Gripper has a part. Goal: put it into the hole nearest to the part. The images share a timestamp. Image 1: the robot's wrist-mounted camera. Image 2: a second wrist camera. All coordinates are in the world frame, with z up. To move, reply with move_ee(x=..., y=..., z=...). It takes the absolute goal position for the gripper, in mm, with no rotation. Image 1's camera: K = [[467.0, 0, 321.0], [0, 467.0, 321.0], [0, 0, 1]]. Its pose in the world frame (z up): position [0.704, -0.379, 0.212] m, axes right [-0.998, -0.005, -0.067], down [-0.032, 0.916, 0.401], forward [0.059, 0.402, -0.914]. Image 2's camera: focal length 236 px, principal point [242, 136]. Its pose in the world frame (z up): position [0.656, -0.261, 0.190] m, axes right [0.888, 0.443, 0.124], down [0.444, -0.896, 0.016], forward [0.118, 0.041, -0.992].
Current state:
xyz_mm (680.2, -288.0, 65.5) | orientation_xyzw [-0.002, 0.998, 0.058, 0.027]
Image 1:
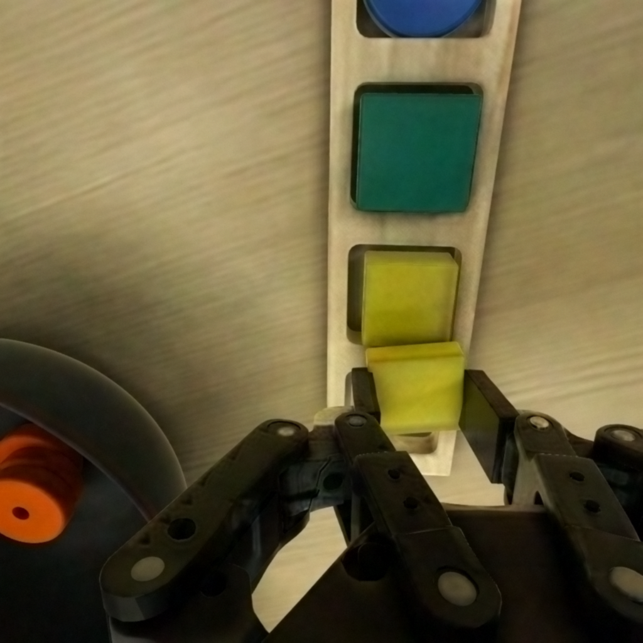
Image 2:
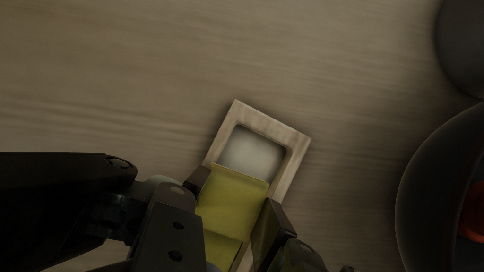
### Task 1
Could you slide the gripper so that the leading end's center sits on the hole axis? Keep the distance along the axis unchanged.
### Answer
move_ee(x=685.2, y=-266.2, z=65.5)
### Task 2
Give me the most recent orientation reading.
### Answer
[-0.002, 0.998, 0.058, 0.027]
